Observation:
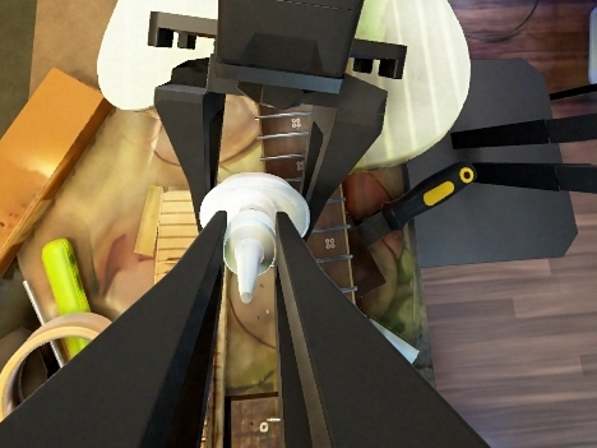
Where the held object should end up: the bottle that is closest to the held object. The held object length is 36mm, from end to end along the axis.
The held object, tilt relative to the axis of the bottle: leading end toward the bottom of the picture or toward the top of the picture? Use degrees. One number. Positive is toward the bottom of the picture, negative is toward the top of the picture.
-8.4

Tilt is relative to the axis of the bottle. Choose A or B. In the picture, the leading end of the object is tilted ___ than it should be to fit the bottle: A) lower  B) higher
B

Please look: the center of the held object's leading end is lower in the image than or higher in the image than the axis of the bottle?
lower
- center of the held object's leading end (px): (250, 235)
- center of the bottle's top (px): (252, 221)
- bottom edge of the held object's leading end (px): (250, 262)
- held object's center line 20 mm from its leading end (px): (248, 264)
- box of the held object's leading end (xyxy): [225, 209, 276, 262]
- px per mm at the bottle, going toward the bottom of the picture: 3.0

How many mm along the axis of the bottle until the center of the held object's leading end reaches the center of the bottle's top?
Unclear when looking along the axis: roughly 9 to 23 mm. A look from the side would help.
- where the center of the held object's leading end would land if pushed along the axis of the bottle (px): (251, 228)
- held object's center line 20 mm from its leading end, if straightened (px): (248, 252)
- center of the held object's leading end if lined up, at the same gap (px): (251, 228)
